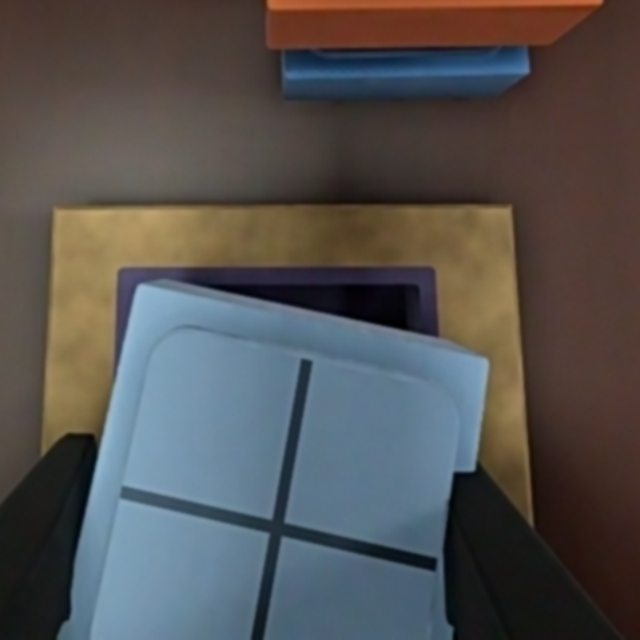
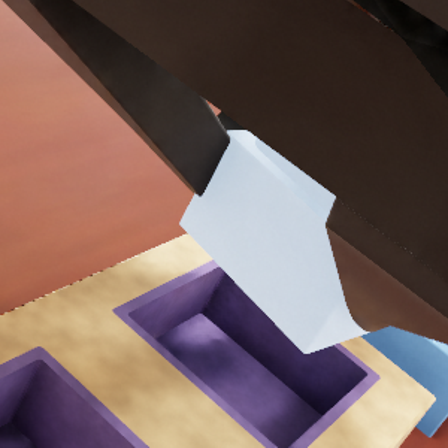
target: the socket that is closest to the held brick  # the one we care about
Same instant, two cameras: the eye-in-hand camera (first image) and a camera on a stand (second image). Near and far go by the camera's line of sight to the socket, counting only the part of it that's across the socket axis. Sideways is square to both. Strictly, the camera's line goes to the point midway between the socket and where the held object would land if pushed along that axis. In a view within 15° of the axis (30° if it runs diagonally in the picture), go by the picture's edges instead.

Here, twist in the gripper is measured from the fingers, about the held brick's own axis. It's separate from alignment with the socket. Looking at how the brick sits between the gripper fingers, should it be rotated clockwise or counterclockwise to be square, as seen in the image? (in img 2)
Counterclockwise
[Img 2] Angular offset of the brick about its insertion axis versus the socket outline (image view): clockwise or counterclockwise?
clockwise
